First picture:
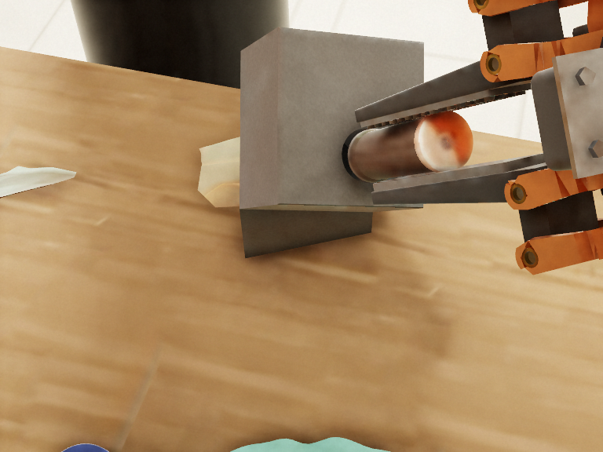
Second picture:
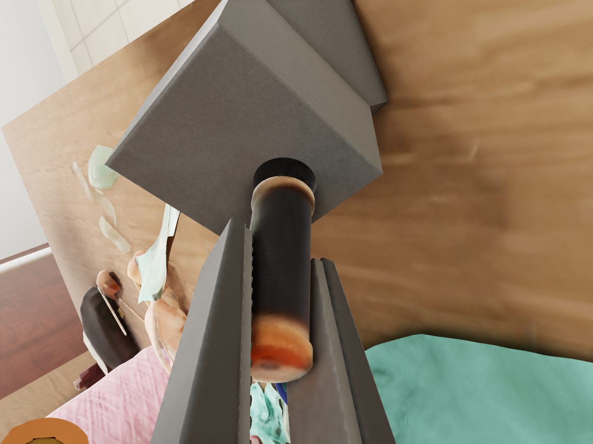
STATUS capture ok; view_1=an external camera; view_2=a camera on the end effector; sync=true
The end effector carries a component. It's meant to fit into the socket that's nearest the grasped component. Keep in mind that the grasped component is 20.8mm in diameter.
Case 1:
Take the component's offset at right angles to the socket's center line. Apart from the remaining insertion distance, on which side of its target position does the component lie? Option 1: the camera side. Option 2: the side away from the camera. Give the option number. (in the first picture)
1
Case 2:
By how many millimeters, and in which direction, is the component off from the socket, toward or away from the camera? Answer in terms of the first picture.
1.4 mm toward the camera
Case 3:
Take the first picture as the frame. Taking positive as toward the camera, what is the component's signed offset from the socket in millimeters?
+1.4 mm
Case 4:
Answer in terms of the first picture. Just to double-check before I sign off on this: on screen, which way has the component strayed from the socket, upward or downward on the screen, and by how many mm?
Downward, 0.7 mm
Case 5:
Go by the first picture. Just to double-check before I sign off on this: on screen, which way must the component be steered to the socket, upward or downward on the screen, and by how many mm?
Upward, 0.7 mm
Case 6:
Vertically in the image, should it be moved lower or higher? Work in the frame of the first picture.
Higher
